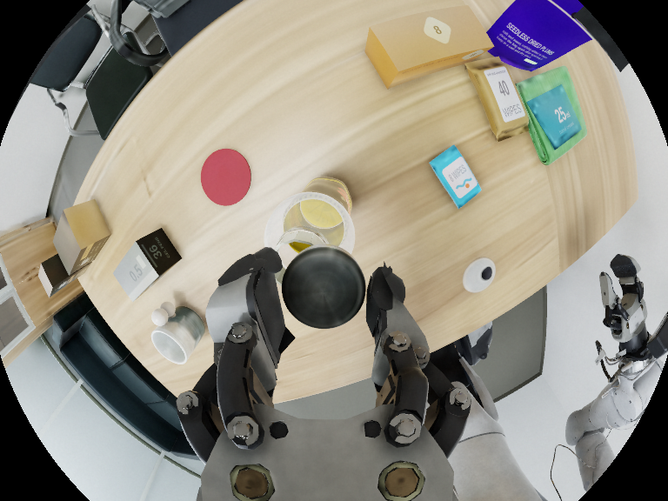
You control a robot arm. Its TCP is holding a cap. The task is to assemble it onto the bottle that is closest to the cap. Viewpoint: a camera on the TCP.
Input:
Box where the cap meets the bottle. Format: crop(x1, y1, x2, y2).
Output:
crop(210, 180, 420, 390)
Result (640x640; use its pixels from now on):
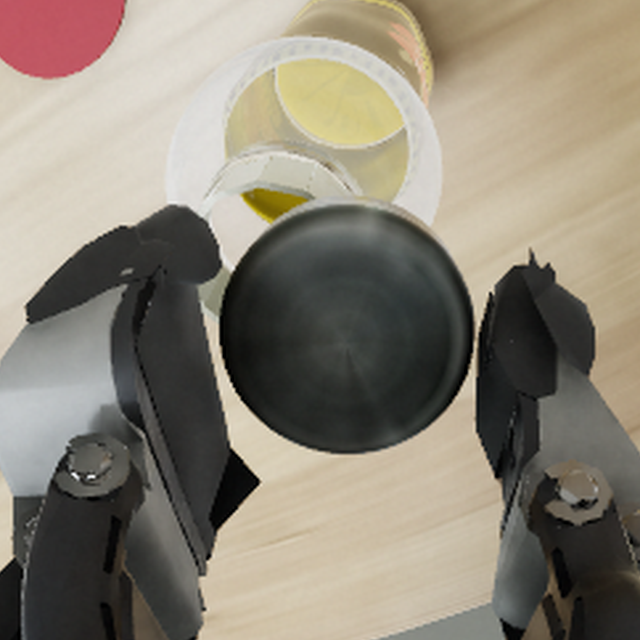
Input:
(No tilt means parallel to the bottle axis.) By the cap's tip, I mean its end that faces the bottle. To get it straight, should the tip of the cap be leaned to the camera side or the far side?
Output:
Lean it 15° to the camera side.
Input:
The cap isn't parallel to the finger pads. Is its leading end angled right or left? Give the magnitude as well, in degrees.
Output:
1° right
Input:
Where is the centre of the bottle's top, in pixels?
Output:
[268, 267]
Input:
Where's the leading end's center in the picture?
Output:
[349, 310]
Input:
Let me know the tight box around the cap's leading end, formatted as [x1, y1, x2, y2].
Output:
[234, 195, 464, 417]
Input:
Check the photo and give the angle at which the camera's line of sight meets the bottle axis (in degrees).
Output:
28
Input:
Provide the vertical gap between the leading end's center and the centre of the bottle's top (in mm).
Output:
11
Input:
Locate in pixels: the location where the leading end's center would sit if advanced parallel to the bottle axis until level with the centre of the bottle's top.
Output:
[353, 282]
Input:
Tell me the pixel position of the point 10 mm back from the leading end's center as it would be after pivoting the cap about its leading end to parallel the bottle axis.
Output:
[344, 340]
